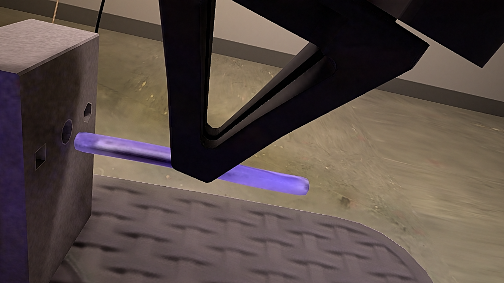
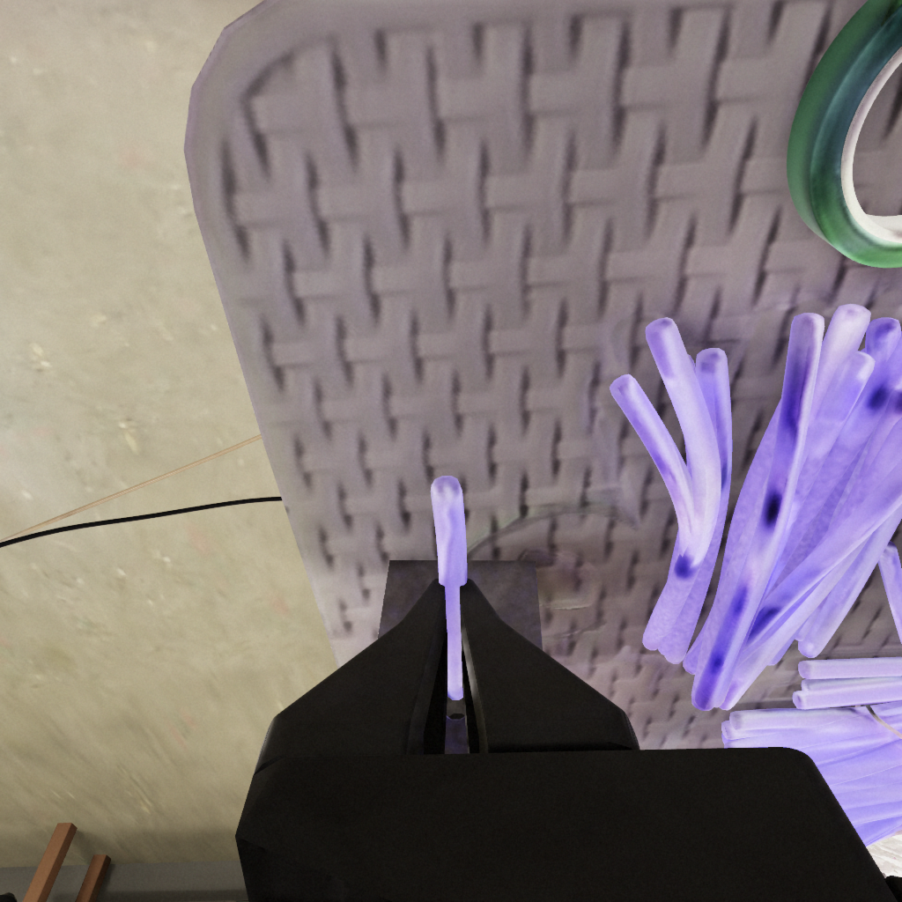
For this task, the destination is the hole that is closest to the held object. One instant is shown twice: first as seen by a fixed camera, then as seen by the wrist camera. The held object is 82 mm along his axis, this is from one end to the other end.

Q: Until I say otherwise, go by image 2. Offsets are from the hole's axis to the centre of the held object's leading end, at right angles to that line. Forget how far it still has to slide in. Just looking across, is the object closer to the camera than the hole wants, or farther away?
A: farther away
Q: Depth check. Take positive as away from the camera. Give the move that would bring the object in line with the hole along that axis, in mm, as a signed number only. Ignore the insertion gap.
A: -2.7
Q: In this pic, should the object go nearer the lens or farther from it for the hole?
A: Nearer
